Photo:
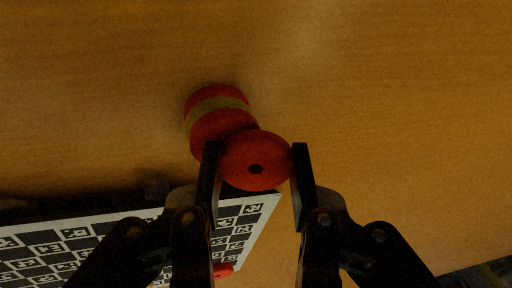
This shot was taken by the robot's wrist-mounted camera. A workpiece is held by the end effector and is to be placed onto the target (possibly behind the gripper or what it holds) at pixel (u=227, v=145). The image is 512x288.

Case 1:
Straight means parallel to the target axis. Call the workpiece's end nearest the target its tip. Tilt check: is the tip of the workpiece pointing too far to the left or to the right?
right
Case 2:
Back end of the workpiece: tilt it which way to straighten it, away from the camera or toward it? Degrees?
Away from the camera, 8°
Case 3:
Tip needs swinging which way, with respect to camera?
Toward the camera.
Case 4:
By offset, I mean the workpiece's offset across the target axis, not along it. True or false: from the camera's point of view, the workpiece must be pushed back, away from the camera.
False
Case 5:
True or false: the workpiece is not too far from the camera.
False
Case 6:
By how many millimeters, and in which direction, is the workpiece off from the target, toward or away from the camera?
5.3 mm away from the camera
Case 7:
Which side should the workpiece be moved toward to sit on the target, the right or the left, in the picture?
left
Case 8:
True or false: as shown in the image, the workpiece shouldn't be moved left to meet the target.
False
